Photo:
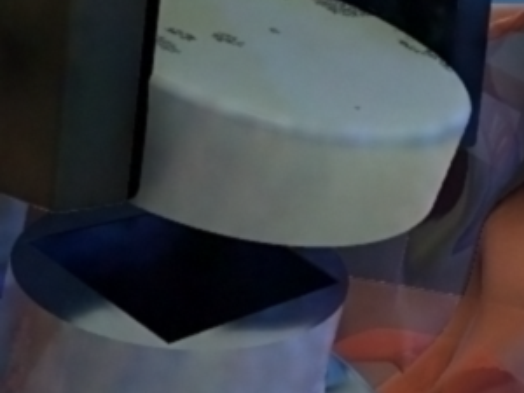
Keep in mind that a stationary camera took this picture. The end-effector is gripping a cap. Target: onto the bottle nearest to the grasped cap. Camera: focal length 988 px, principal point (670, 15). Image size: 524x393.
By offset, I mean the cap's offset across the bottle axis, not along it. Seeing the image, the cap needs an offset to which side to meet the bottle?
The left
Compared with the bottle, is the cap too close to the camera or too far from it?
Too far
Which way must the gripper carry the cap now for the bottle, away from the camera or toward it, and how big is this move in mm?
Toward the camera, 3 mm.
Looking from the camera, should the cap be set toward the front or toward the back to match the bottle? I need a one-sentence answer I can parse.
It should be set toward the front.
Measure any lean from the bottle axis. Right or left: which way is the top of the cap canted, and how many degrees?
Right, 5 degrees
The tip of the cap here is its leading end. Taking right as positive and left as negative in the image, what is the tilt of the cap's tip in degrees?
-5°
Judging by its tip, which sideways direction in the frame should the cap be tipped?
Right
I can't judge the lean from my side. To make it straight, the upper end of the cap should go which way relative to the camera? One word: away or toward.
away
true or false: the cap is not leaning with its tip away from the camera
false
